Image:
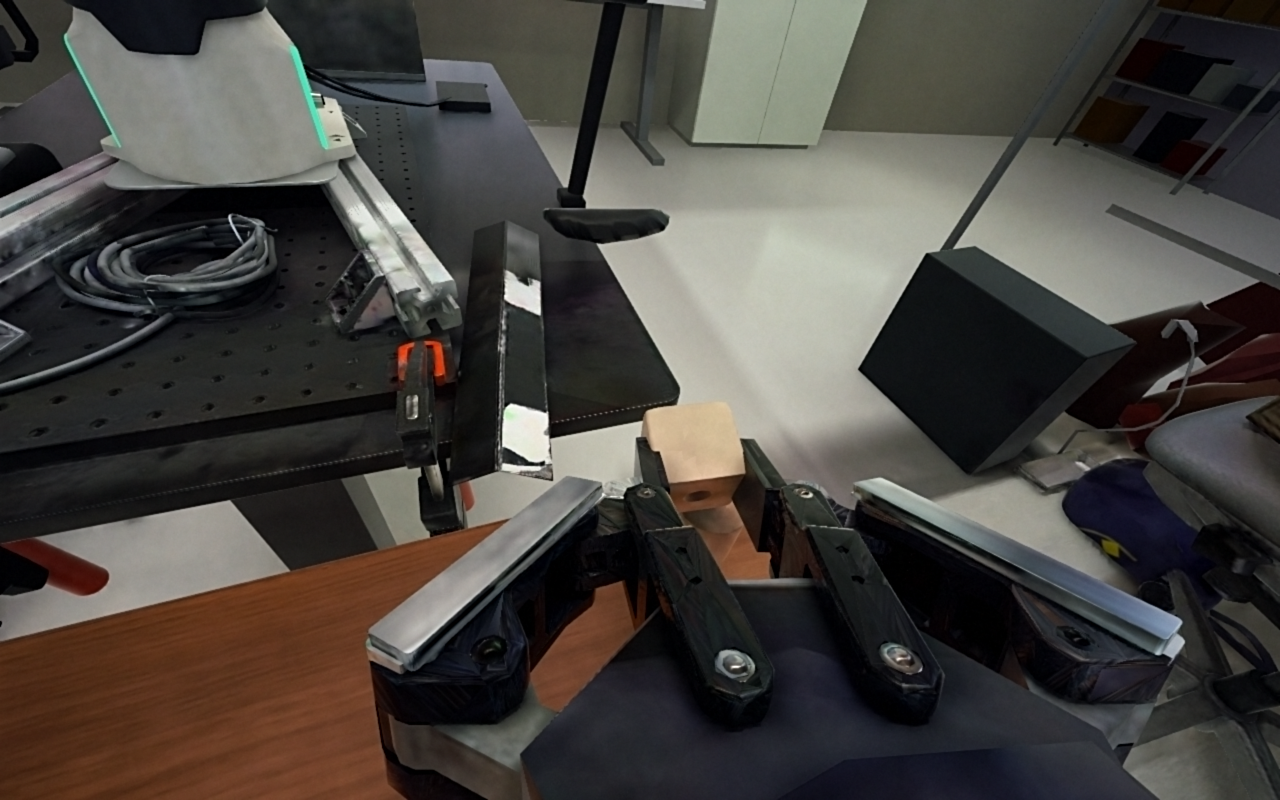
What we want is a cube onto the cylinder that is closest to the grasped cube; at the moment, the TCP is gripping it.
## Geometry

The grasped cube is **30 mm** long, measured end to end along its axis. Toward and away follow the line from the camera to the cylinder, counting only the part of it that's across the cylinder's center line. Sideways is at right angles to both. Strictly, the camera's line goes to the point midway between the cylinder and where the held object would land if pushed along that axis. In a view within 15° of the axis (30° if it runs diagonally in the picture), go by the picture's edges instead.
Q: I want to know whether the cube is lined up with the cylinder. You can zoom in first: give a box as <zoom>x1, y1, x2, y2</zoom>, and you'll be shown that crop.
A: <zoom>530, 370, 770, 610</zoom>
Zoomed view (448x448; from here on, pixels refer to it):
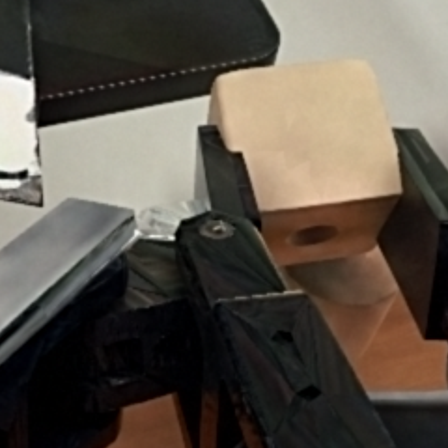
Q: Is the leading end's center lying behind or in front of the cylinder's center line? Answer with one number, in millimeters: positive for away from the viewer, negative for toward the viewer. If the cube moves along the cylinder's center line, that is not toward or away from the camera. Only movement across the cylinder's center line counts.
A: 0
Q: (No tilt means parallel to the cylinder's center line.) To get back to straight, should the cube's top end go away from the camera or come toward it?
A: Away
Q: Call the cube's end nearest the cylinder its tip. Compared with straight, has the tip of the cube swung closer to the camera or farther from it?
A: farther
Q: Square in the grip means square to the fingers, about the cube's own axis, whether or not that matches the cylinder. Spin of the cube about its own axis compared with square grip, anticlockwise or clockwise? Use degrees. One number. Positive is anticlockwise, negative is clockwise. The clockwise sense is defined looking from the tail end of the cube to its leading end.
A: 7
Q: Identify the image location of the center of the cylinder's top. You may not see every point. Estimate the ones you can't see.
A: [341, 241]
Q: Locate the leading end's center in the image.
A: [286, 198]
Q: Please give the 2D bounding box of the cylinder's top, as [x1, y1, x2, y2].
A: [271, 184, 410, 306]
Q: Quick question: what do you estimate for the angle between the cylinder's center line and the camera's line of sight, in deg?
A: 37
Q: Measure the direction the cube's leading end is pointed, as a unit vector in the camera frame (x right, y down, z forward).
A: [-0.06, 0.53, 0.85]
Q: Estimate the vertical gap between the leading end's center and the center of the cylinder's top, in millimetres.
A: 7
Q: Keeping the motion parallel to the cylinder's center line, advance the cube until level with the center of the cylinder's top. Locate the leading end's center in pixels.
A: [280, 216]
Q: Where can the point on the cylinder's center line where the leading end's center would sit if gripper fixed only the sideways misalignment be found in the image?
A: [348, 223]
